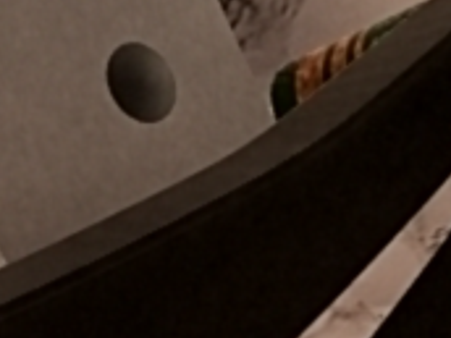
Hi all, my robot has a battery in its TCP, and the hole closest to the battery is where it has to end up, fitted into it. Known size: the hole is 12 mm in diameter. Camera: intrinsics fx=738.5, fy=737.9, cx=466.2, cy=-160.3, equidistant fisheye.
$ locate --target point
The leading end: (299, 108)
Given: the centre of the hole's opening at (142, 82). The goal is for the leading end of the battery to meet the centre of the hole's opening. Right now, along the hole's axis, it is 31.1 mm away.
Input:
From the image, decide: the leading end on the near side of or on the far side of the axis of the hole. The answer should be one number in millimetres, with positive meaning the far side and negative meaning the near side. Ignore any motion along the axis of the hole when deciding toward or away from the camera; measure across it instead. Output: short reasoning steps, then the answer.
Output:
Leading end at (299, 108), hole at (142, 82)
Gap along the axis ≈ 31.1 mm
Pushed straight in, it lands at (147, 165)
Its miss has a component of 30.6 px to the near side
Scale that way ≈ 5.61 px/mm
Offset = 30.6 / 5.61 = 5.5 mm
So: -5.5

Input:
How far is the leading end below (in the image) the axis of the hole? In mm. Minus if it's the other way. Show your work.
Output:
Leading end at (299, 108), hole at (142, 82)
Gap along the axis ≈ 31.1 mm
Pushed straight in, it lands at (147, 165)
Its miss has a component of 78.9 px toward the bottom of the picture
Scale that way ≈ 7.23 px/mm
Offset = 78.9 / 7.23 = 10.9 mm
So: 10.9
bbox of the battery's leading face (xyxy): [262, 64, 332, 153]
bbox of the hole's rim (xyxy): [106, 42, 176, 123]
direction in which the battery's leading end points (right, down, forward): [-0.79, 0.46, 0.40]
